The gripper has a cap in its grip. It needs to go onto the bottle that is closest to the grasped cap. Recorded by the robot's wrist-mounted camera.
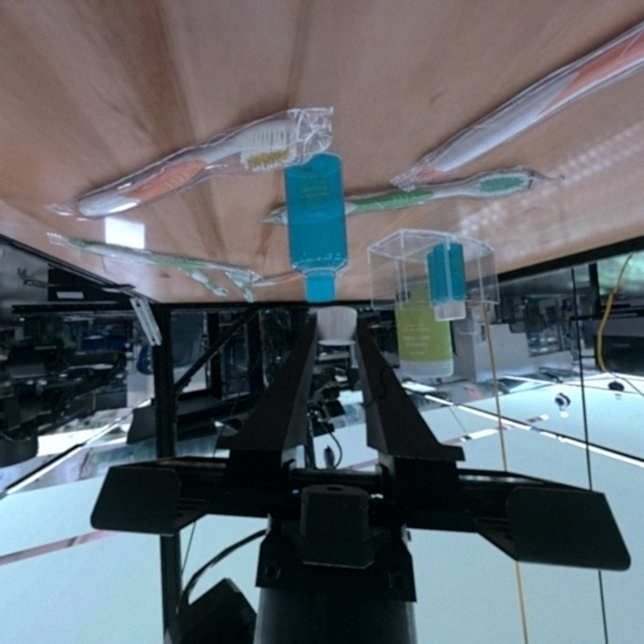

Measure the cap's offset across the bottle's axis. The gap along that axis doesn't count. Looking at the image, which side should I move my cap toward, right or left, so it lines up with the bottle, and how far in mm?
Left, 9 mm

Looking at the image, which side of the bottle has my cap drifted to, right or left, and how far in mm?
Right, 9 mm

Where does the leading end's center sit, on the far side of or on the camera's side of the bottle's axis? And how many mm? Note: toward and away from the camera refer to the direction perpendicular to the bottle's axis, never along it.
Unclear from this view: somewhere between 15 mm to the camera's side and 2 mm to the far side. I'd look again from closer, or from another side.

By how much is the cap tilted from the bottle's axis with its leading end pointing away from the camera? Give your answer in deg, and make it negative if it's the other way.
9

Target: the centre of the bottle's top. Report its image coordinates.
[321, 299]

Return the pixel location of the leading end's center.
[336, 312]

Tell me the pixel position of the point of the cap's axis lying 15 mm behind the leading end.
[336, 337]

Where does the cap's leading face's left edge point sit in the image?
[317, 312]

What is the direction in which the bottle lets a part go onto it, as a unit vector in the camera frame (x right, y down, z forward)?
[-0.06, -1.00, 0.06]

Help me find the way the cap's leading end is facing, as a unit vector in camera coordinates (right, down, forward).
[0.01, -0.98, 0.22]

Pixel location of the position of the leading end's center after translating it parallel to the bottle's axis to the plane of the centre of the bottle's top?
[335, 297]

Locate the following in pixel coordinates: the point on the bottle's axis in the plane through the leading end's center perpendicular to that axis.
[322, 313]

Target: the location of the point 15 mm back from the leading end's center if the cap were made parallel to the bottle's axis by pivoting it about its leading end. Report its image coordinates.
[338, 337]
